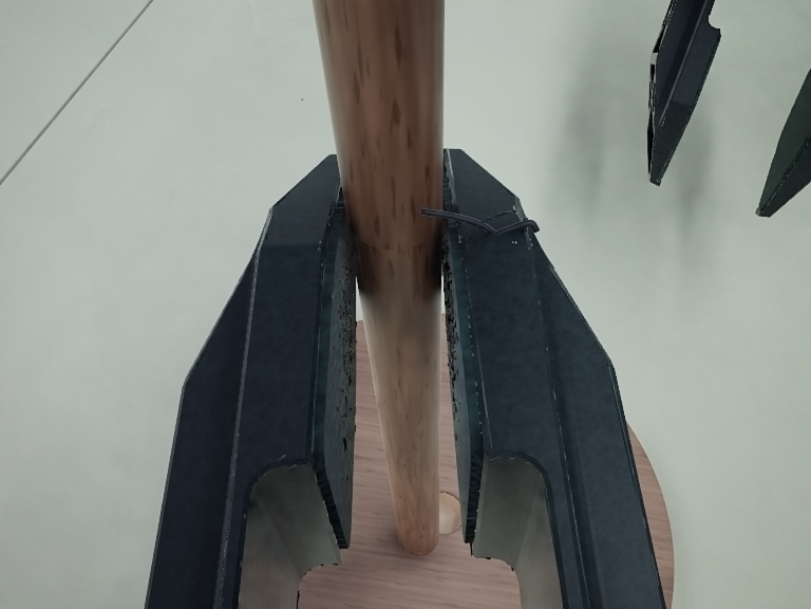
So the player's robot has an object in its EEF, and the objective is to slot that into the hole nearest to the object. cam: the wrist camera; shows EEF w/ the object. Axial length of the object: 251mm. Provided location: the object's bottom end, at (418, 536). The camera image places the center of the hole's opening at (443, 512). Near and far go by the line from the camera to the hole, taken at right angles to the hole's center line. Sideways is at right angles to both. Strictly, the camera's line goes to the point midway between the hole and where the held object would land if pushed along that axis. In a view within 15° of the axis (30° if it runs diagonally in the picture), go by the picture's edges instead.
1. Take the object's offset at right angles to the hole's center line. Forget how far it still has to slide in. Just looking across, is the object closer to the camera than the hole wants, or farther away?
closer
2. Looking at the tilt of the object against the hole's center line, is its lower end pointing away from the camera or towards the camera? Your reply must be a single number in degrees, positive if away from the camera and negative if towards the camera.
6
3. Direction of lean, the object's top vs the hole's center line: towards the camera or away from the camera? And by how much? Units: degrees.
Towards, 6°
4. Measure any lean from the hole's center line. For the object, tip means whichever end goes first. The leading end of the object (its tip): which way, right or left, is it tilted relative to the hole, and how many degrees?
Right, 7°
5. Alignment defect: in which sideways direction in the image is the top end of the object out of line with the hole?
Left
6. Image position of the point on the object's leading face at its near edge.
(409, 555)
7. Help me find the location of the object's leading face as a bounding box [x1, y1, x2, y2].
[398, 515, 439, 557]
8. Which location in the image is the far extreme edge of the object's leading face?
(427, 517)
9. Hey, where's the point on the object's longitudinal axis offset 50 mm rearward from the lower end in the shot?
(414, 480)
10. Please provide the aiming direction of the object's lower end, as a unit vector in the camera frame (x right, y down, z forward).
[0.03, 0.52, 0.85]
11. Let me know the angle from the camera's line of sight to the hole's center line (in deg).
21°
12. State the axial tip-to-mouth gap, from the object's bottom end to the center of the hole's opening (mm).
4 mm
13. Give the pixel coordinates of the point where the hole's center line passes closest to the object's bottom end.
(445, 507)
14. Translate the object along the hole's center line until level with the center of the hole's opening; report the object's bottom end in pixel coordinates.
(417, 539)
